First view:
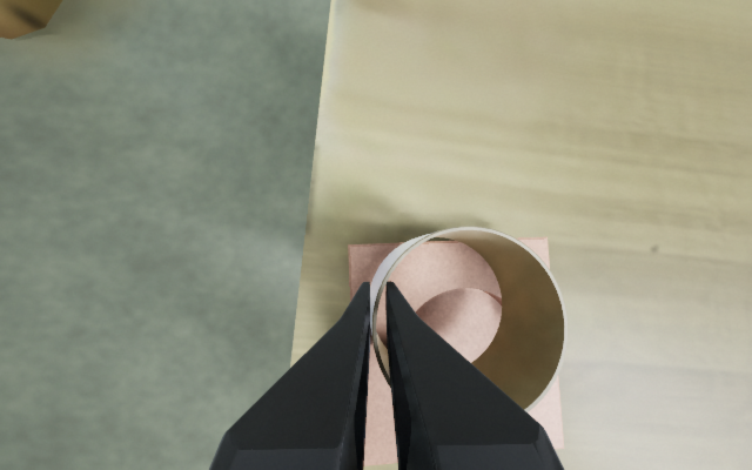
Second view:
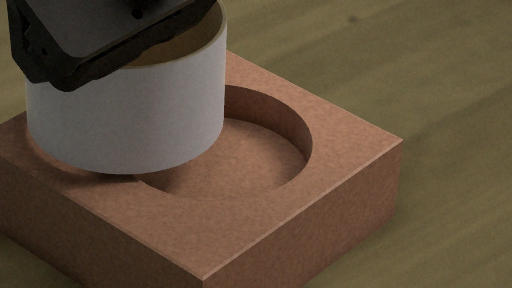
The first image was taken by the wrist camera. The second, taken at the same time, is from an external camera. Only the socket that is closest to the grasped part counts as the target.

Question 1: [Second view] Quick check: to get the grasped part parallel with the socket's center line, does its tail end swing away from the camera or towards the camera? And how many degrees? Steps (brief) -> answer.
Leading end at (125, 116)
20 mm back along its center line: (125, 75)
If it were straight, that would be at (125, 75)
The difference has a component of 0.4 px away from the camera
At about 1.37 px/mm, that's 0.4 / 1.37 = 0.3 mm
Its tail end leans asin(0.3 / 20) = 1° that way, so its leading end points towards the camera
=> 1° towards

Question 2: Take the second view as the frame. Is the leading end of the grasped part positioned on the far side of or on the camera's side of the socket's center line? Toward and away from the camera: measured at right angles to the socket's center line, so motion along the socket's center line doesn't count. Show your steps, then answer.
The second view: leading end at (125, 116), socket at (212, 138)
The first view: leading end at (437, 303), socket at (467, 358)
Let g be the gap along the axis, d the offset away from the second view's camera, and s the offset to the right in the second view
s ≈ -35.5 mm
In the second view it looks 7.7 mm out along the axis: 0.81 g + 0.58 d + 0.02 s = 7.7
In the first view it looks 9.8 mm across the axis (right is positive): 1.0 d + 0.01 s = 9.8
Solving: g = 3.1 mm, d = 10.2 mm
=> far side

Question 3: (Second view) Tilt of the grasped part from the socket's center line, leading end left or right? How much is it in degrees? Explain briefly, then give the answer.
Leading end at (125, 116)
20 mm back along its center line: (125, 75)
If it were straight, that would be at (125, 75)
The difference has a component of 0.3 px left
At about 2.51 px/mm, that's 0.3 / 2.51 = 0.1 mm
Its tail end leans asin(0.1 / 20) = 0° that way
=> 0°
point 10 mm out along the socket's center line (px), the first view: (474, 365)
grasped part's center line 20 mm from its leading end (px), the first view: (448, 310)
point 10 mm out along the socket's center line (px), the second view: (213, 118)
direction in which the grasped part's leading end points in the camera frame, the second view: [-0.04, 0.82, 0.57]
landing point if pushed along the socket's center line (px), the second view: (125, 123)
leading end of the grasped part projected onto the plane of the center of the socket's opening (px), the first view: (435, 302)

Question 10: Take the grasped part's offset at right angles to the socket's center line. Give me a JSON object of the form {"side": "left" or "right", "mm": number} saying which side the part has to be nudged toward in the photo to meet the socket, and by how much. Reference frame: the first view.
{"side": "right", "mm": 18.1}

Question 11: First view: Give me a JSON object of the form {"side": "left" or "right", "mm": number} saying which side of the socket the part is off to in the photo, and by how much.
{"side": "left", "mm": 18.1}
